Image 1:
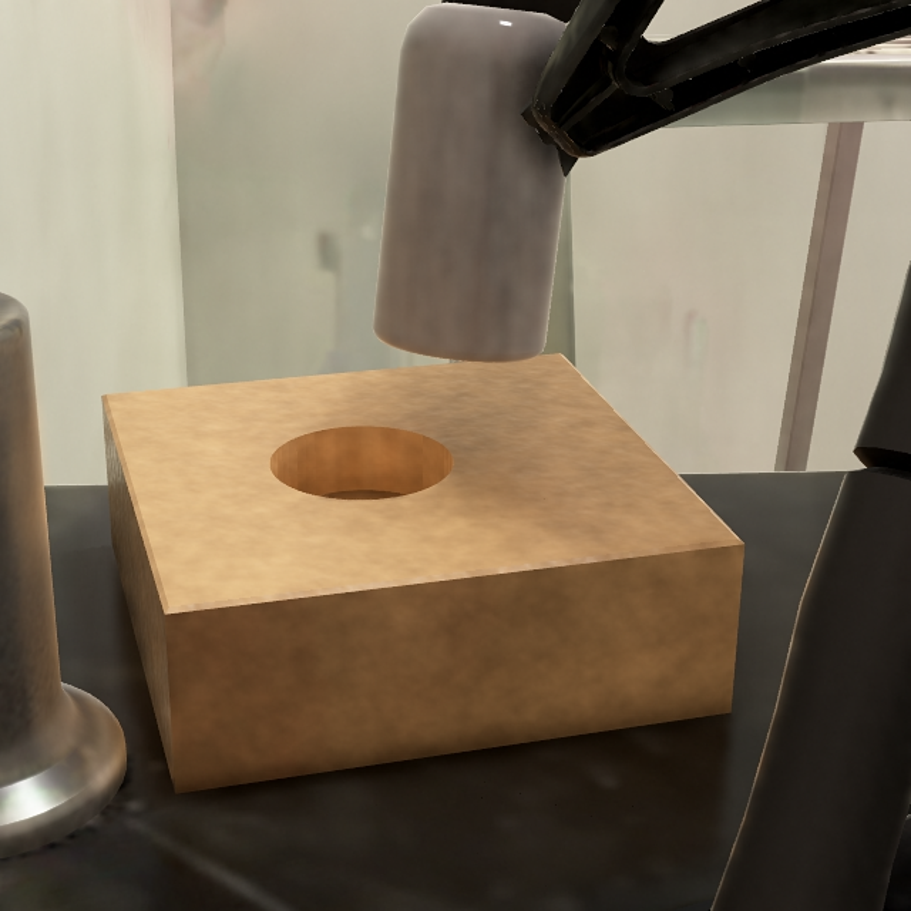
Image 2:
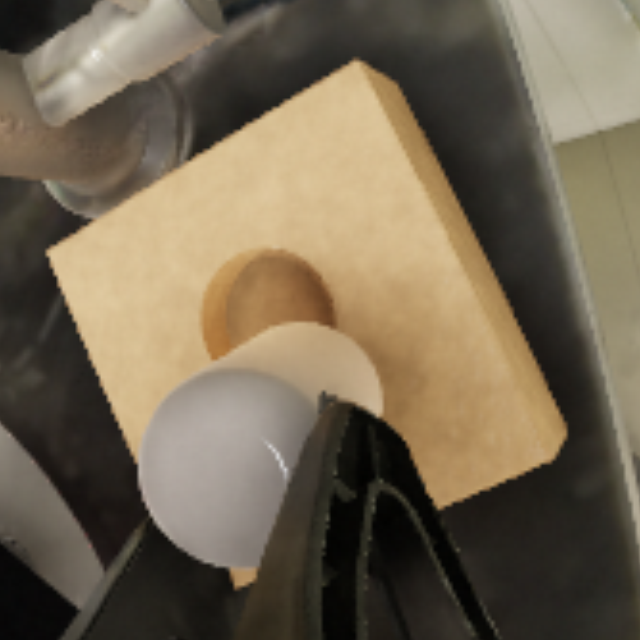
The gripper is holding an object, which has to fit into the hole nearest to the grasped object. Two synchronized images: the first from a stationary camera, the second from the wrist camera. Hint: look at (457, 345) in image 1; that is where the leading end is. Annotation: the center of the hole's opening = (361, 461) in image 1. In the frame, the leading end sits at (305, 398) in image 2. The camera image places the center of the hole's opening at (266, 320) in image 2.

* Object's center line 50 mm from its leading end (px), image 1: (492, 38)
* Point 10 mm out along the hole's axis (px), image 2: (245, 324)
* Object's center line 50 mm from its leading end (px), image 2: (233, 474)
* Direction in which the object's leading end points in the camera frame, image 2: [0.26, -0.09, 0.96]
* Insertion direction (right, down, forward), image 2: [0.42, -0.03, 0.91]
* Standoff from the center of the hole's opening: 15.9 mm
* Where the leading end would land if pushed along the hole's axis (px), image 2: (334, 387)
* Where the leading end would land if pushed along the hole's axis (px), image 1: (456, 434)

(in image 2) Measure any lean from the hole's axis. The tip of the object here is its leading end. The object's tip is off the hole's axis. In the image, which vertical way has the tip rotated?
Up

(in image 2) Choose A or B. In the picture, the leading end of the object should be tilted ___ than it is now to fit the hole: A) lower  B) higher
A

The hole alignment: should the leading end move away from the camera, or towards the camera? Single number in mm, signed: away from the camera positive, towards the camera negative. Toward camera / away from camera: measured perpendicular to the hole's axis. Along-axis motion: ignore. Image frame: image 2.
10.7

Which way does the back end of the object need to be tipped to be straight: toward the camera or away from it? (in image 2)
The back end needs to be tipped away from the camera.

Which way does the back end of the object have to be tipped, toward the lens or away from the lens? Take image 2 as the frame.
Away from the lens

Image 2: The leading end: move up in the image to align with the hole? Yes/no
Yes

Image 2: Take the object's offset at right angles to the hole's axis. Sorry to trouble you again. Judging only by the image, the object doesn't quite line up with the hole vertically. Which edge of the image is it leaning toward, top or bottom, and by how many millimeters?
Bottom, 16.4 mm

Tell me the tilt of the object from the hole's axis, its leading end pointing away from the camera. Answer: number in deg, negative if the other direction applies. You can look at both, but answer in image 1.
-9

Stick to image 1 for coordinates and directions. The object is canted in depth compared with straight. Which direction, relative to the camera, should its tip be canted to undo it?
Away from the camera

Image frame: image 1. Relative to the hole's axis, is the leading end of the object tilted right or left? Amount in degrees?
Left, 6°

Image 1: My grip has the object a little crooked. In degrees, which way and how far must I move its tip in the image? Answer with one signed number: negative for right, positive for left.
-6°

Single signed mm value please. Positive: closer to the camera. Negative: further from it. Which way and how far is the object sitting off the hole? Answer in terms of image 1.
-11.6

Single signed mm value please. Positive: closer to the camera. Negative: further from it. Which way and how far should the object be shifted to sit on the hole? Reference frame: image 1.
11.6
